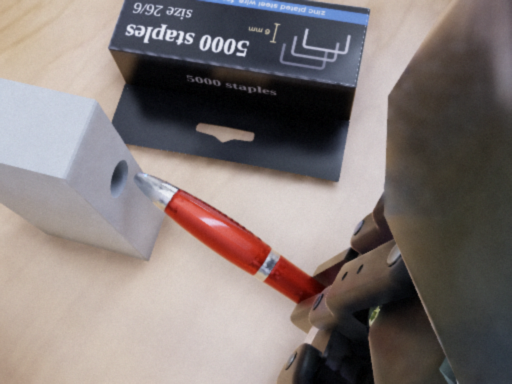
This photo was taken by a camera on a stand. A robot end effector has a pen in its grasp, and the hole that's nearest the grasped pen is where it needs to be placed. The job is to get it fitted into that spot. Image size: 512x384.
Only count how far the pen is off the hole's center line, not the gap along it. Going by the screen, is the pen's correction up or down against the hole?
The correction is down on the screen.
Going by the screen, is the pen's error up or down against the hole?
The error is up on the screen.
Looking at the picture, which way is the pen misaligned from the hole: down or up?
Up
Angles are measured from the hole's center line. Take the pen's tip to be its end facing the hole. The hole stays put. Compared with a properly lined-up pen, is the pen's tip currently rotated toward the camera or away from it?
The tip is rotated 10° toward the camera.
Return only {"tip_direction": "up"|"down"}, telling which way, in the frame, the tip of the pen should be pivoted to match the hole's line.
{"tip_direction": "down"}
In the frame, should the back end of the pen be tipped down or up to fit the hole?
up
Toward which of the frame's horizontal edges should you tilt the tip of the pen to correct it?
Toward the bottom edge
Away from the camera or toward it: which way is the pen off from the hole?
away
